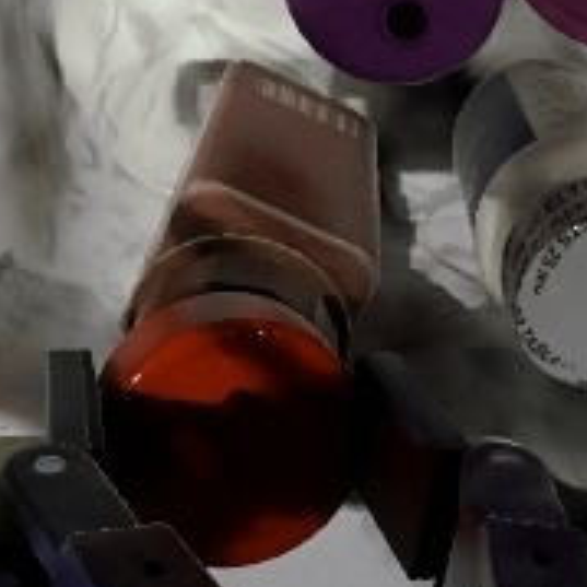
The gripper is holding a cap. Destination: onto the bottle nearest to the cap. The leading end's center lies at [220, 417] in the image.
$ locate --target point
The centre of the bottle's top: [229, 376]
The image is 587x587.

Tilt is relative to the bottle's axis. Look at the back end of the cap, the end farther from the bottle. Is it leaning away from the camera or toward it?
Toward it

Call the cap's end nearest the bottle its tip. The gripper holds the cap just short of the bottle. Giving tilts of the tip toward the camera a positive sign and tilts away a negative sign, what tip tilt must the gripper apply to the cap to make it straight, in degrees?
+17°

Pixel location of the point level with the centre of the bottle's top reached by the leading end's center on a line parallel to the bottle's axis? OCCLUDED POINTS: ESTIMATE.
[228, 378]

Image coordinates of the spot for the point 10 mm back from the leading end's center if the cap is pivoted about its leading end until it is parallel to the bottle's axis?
[211, 454]

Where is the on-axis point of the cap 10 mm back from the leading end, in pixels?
[230, 441]

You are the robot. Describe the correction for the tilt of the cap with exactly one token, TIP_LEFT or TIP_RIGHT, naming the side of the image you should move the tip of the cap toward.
TIP_RIGHT

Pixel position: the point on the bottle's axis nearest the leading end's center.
[220, 414]
